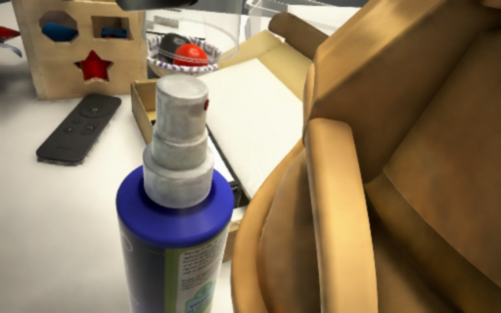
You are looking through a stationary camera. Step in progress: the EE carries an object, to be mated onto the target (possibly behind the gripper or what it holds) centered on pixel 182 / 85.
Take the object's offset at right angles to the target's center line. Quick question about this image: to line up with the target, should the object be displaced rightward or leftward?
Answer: It should be displaced leftward.
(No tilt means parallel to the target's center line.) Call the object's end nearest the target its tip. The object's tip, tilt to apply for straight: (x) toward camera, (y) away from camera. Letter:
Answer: x
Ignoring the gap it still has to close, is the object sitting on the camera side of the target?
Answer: Yes
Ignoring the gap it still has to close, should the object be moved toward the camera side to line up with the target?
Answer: No
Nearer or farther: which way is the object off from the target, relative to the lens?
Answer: Nearer
